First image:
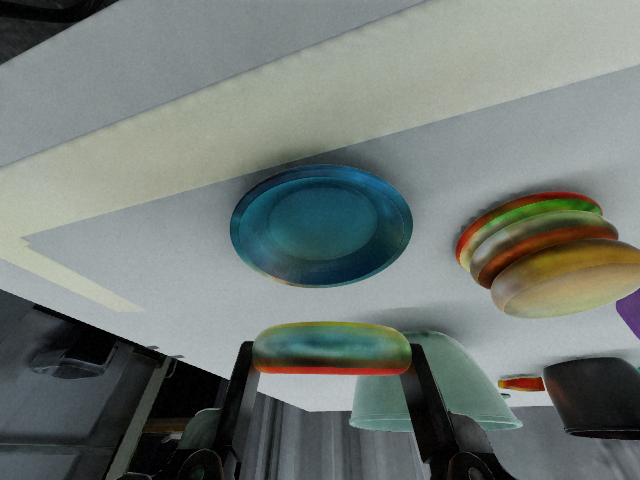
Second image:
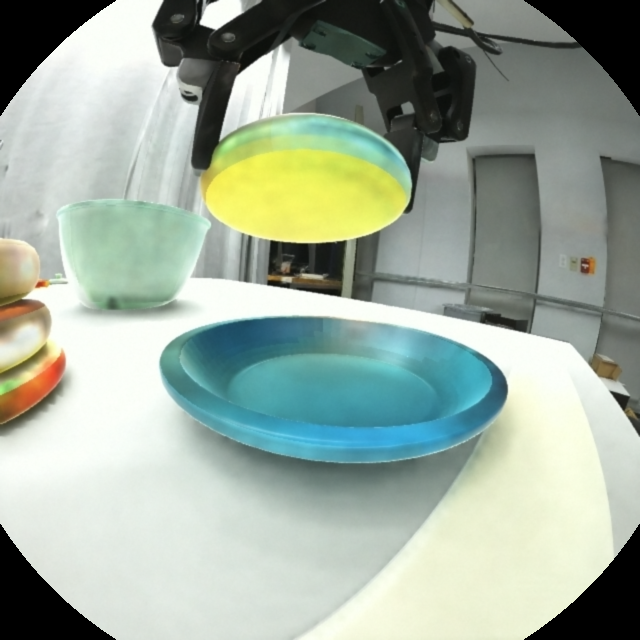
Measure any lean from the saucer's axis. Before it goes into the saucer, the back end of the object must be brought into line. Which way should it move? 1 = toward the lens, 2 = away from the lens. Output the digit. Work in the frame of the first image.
1
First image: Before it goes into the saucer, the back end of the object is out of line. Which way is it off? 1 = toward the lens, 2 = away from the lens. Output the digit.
2
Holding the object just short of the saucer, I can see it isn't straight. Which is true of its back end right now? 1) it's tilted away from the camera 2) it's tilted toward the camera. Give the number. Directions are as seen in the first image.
1
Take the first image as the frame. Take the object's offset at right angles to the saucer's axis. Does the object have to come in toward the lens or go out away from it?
in
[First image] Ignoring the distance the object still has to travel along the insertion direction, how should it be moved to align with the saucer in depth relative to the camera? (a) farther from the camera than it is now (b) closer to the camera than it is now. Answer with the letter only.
b
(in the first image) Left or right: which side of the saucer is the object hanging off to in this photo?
right
